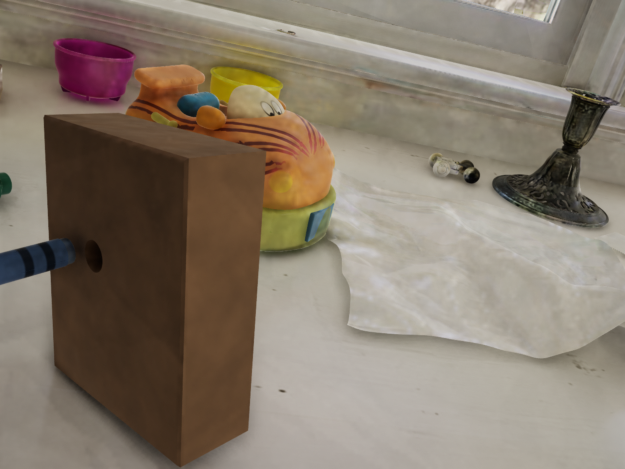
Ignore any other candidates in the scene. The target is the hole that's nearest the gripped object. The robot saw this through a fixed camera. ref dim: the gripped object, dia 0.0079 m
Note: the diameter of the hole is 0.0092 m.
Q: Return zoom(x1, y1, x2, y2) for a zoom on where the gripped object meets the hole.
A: zoom(0, 180, 150, 330)
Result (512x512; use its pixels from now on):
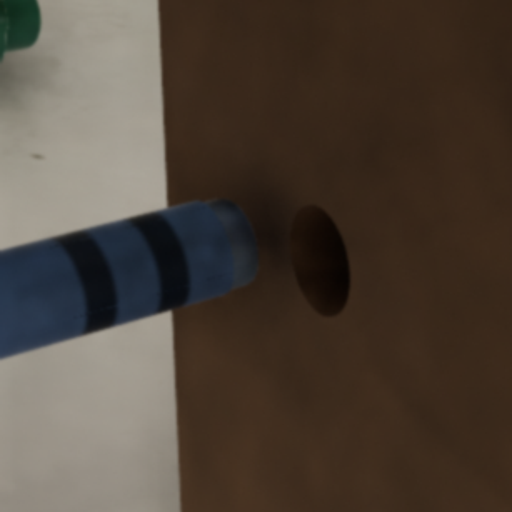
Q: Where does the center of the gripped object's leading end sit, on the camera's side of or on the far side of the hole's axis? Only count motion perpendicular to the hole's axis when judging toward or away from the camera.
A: far side
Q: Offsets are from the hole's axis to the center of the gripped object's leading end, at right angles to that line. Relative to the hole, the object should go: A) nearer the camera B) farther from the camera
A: A
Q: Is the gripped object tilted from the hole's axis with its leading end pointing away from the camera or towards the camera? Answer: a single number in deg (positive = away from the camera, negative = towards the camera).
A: -0.7
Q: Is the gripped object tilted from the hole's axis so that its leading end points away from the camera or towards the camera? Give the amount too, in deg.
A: towards, 0.7 degrees
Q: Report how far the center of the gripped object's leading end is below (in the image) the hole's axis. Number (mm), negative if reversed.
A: -3.0
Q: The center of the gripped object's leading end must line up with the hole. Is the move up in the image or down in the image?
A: down
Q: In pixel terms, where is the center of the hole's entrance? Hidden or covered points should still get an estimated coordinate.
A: x=319, y=261
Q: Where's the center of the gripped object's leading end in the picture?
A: x=238, y=240
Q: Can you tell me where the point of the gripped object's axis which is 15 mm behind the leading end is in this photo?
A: x=53, y=290
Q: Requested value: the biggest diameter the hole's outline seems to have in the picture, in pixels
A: 114 px
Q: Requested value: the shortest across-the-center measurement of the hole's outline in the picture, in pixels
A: 55 px
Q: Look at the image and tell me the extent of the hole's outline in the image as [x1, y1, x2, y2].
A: [290, 204, 349, 317]
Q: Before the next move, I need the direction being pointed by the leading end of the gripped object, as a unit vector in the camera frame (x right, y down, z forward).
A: [0.66, -0.24, 0.72]
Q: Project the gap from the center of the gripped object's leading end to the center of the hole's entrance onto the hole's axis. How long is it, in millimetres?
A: 2.8 mm
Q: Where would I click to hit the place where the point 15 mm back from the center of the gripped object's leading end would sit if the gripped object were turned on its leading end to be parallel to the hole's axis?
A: x=51, y=277
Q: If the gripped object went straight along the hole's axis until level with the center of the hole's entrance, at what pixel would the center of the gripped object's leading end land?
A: x=270, y=233
